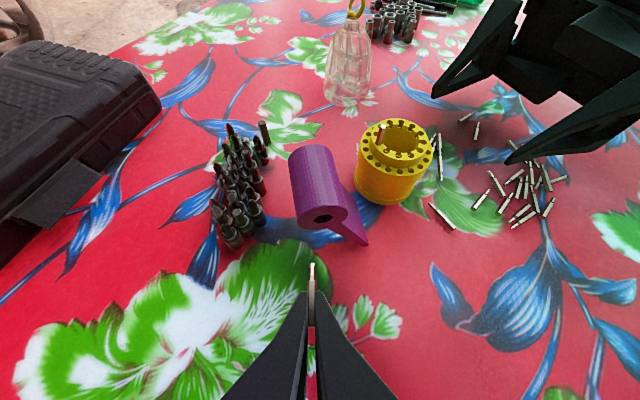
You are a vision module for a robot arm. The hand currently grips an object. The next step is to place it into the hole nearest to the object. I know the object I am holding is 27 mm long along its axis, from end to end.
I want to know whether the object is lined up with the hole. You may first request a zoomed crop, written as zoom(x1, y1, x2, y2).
zoom(200, 200, 350, 350)
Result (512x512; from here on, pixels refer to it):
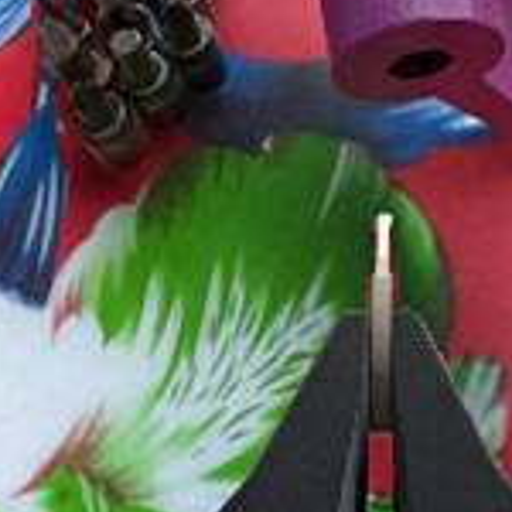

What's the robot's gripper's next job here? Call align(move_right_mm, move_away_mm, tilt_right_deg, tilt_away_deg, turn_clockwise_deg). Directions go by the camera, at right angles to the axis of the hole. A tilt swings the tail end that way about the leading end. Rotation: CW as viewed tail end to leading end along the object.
align(9.3, -1.8, 10, 4, 0)

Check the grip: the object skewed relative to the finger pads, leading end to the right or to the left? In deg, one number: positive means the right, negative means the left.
1.0
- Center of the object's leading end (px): (383, 215)
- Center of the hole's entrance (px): (420, 64)
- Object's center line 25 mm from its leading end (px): (380, 414)
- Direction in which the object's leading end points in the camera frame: [0.00, -0.84, 0.55]
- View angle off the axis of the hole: 64.9 deg
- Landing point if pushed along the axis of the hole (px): (360, 81)
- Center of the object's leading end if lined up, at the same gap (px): (449, 198)
